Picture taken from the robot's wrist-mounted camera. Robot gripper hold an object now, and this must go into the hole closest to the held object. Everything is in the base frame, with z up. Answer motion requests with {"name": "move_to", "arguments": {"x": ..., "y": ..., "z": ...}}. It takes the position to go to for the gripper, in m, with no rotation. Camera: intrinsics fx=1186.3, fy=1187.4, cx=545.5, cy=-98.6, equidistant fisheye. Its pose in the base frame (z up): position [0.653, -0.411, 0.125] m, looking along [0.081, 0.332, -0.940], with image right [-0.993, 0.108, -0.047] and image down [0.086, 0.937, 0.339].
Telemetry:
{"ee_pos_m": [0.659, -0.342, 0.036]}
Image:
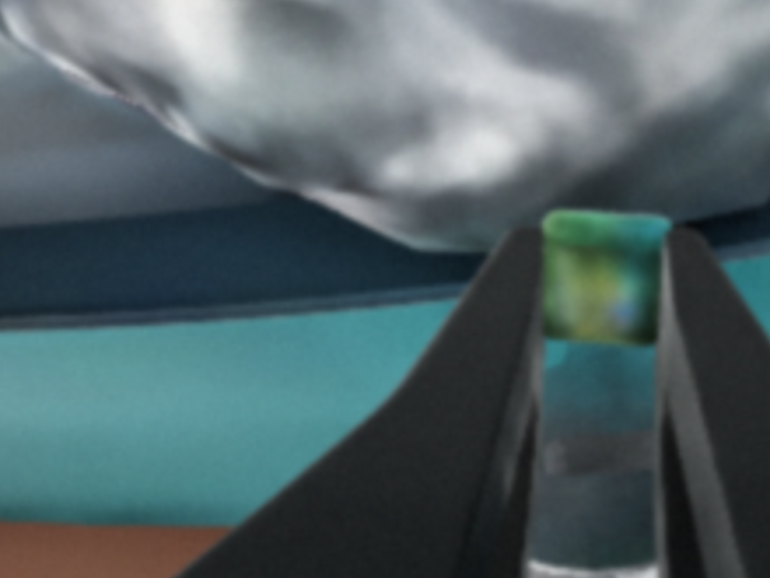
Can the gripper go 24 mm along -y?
{"name": "move_to", "arguments": {"x": 0.659, "y": -0.366, "z": 0.036}}
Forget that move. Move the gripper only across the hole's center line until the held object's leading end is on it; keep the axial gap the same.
{"name": "move_to", "arguments": {"x": 0.661, "y": -0.342, "z": 0.032}}
